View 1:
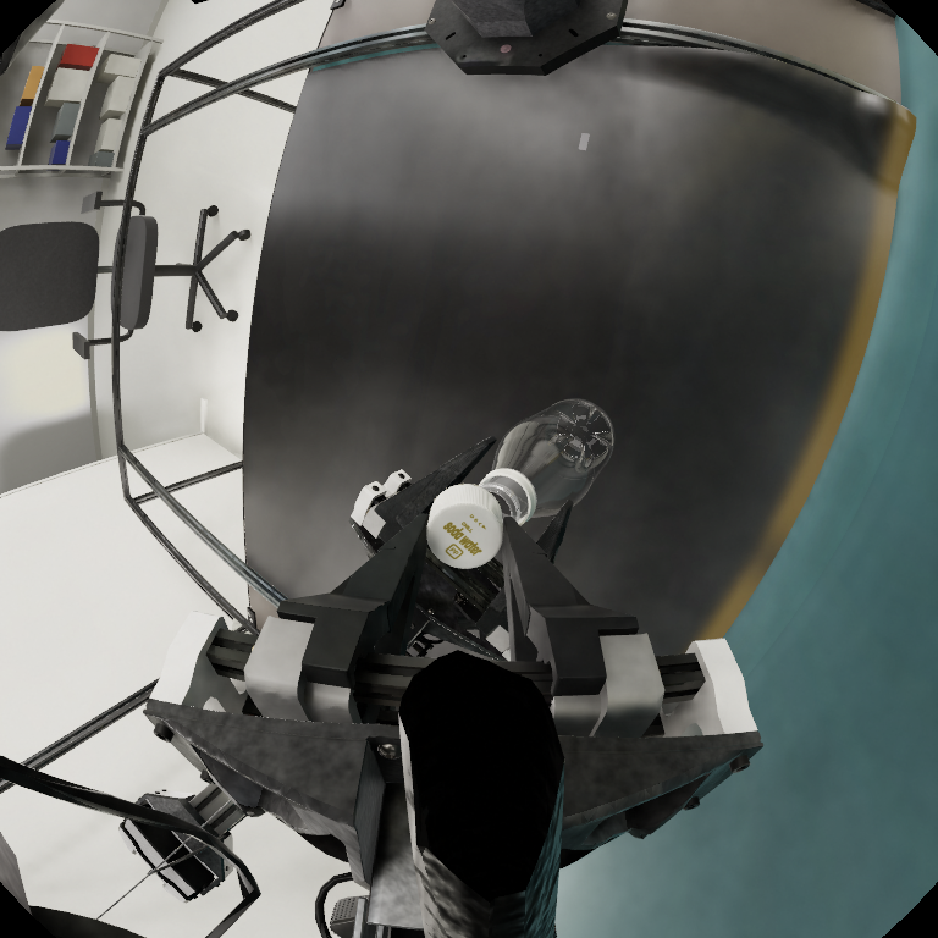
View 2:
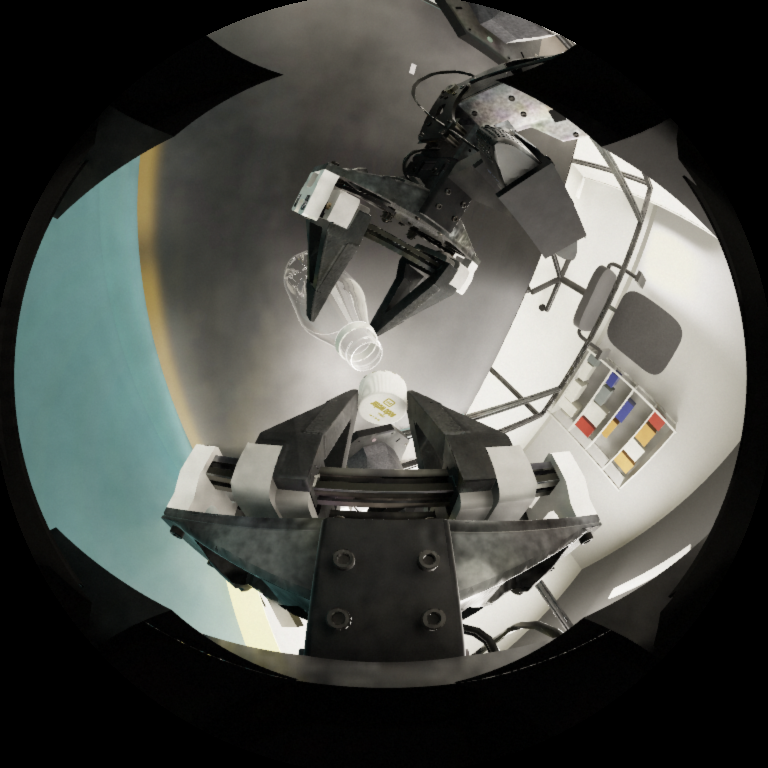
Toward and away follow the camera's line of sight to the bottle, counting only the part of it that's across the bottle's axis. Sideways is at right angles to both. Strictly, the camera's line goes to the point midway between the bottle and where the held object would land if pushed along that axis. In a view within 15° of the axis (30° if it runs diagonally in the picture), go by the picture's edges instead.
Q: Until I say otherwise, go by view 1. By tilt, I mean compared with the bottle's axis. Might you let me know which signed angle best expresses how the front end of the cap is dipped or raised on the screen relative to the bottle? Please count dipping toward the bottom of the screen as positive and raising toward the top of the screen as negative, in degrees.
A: -19.3°

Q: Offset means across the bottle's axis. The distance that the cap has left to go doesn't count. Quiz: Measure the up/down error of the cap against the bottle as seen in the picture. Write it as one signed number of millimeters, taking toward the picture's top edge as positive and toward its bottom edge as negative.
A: +5.3 mm

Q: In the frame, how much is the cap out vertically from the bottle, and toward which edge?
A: 5.3 mm, toward the top edge

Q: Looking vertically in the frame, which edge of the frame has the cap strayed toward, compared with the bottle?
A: The top edge

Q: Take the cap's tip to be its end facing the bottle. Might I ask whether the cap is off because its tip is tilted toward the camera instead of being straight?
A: No

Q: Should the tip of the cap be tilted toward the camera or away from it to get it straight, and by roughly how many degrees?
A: Toward the camera, 17.5°

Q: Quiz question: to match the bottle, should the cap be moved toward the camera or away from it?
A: Away from it

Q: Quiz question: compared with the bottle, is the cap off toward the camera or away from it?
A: Toward it
